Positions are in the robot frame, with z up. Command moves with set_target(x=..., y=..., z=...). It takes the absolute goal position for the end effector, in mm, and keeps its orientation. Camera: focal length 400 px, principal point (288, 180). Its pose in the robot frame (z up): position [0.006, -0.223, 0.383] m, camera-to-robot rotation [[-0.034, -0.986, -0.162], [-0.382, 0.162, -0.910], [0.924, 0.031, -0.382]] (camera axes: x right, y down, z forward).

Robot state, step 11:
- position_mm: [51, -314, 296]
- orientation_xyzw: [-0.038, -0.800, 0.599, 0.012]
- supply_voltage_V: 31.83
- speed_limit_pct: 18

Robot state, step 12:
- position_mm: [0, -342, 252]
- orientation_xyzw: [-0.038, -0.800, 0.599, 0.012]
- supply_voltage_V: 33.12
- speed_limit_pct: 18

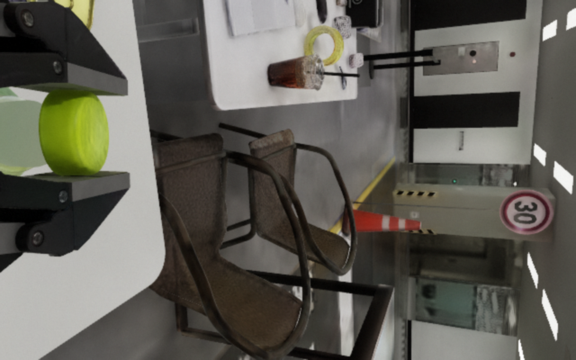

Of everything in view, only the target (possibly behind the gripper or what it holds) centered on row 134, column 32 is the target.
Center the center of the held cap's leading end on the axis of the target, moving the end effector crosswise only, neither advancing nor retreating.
set_target(x=0, y=-347, z=252)

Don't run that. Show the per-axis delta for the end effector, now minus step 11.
[-51, -28, -44]
